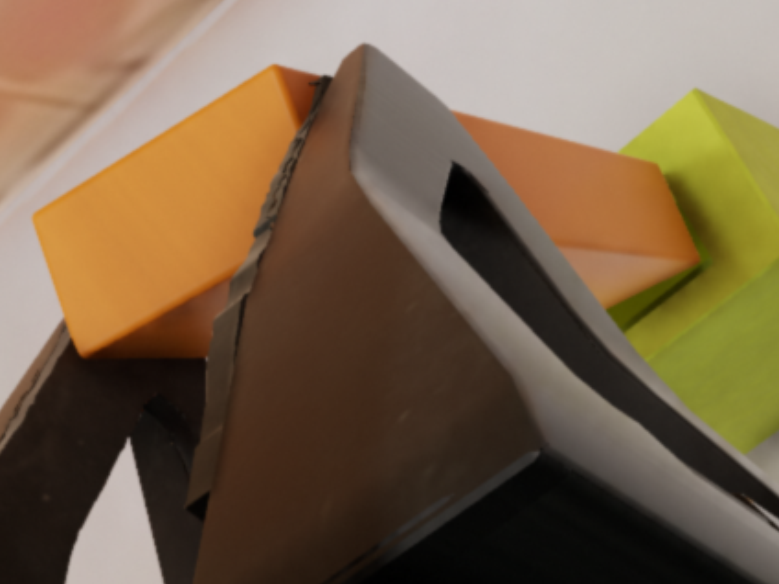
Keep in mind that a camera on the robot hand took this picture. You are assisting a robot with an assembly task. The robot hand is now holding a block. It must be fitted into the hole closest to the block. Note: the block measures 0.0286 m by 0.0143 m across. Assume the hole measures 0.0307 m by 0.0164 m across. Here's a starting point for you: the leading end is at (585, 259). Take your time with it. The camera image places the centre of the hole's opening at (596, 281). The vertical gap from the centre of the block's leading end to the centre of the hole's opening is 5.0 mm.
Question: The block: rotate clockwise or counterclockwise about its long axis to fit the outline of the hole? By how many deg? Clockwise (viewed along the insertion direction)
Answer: counterclockwise, 10.2°

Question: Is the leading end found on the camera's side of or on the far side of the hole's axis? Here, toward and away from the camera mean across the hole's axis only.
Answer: camera's side

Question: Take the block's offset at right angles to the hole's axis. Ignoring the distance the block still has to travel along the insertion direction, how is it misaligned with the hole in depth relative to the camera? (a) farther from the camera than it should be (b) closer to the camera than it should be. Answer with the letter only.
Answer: b

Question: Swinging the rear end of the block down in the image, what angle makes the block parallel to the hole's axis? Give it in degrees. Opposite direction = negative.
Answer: -4.1

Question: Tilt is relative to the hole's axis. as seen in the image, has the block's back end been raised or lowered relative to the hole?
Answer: it's been lowered.

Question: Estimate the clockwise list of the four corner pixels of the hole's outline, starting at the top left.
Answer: (488, 299), (654, 163), (714, 262), (539, 398)

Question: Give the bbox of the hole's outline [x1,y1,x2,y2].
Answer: [488, 163, 714, 398]

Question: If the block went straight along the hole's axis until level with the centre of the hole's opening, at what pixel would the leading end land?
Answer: (605, 265)

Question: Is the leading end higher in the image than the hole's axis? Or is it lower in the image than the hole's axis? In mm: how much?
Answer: higher, 2.4 mm

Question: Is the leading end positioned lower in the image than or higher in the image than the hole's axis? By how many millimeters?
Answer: higher, 2.4 mm

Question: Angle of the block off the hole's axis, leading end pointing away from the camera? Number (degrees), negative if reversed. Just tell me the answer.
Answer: 10.3

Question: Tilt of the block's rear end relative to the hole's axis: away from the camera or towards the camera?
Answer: towards

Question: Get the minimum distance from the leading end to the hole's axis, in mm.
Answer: 2.5 mm
